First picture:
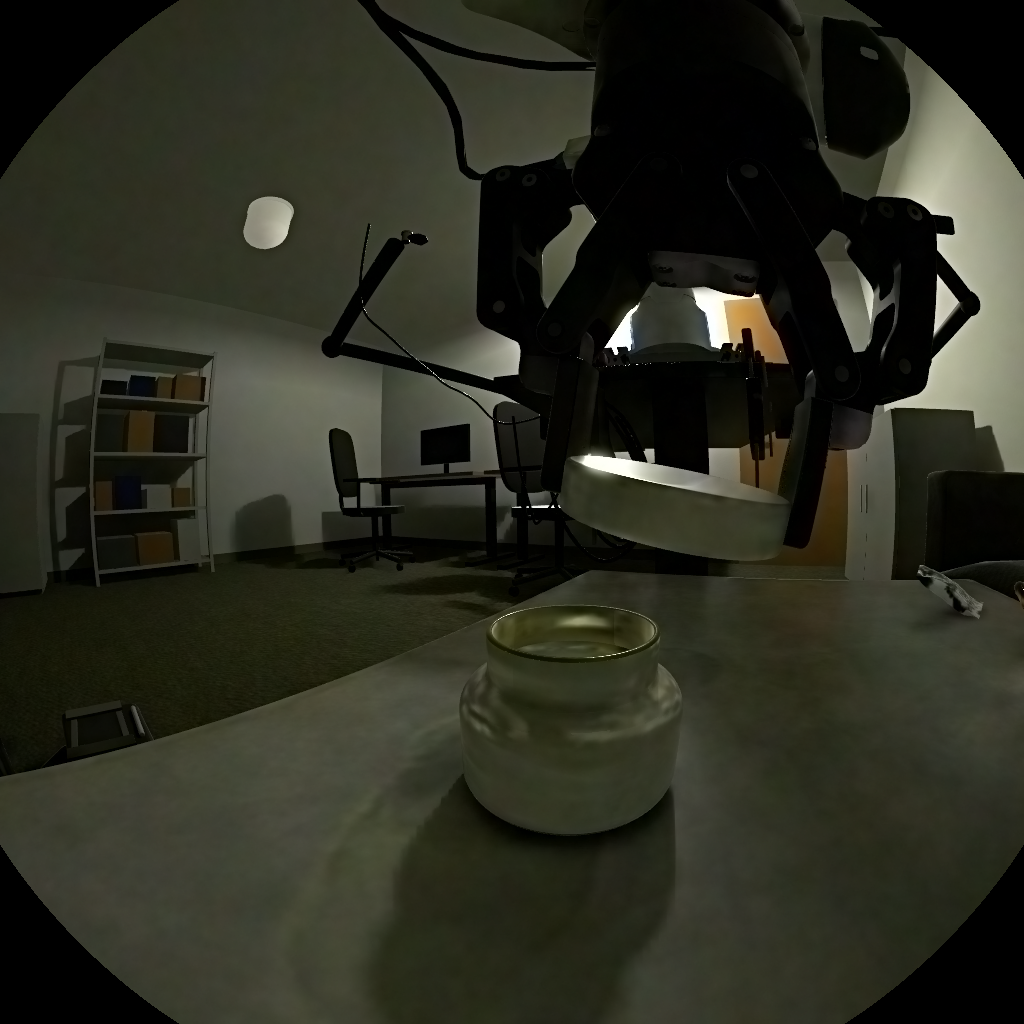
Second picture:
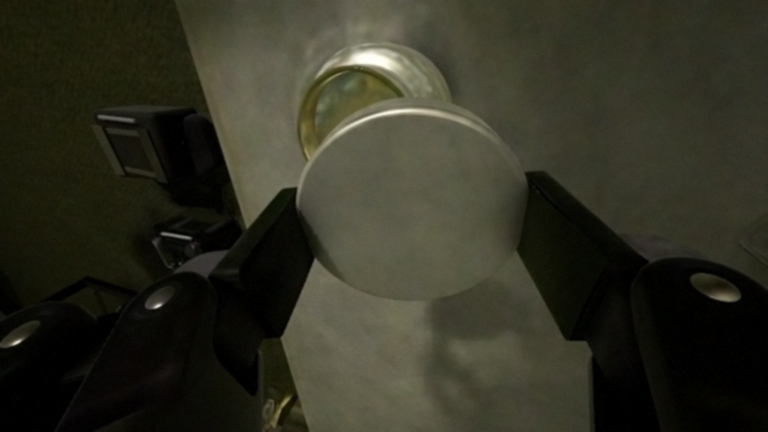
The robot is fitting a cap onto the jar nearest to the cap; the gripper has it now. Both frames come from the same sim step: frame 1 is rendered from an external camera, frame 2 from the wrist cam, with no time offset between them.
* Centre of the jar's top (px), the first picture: (573, 626)
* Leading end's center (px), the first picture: (671, 521)
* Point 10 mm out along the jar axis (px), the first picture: (573, 598)
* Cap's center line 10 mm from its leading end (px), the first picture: (678, 486)
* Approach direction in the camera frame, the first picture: [0.02, 1.00, 0.04]
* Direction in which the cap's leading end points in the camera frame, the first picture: [-0.13, 0.97, 0.23]
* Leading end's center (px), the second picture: (408, 204)
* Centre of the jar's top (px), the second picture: (353, 140)
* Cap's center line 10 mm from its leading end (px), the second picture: (408, 223)
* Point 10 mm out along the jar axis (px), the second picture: (344, 146)
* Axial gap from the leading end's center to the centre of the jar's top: 36.9 mm
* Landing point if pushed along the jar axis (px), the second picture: (426, 168)
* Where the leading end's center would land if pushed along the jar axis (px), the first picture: (665, 647)
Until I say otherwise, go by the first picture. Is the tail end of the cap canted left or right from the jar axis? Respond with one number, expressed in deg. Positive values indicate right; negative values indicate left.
+11
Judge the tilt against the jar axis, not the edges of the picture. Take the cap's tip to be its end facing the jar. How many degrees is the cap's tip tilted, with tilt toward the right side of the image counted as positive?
-11°
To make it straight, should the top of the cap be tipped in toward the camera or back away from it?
It should be tipped 8 degrees back away from the camera.
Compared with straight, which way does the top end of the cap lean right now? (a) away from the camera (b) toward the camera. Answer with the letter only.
b
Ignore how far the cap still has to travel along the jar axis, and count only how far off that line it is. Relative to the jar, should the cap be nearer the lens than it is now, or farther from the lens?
Farther
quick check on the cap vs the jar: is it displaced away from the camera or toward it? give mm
toward the camera, 18.9 mm
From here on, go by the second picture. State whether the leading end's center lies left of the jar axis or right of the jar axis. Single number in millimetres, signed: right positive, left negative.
+33.9
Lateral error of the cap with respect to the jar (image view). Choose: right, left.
Right
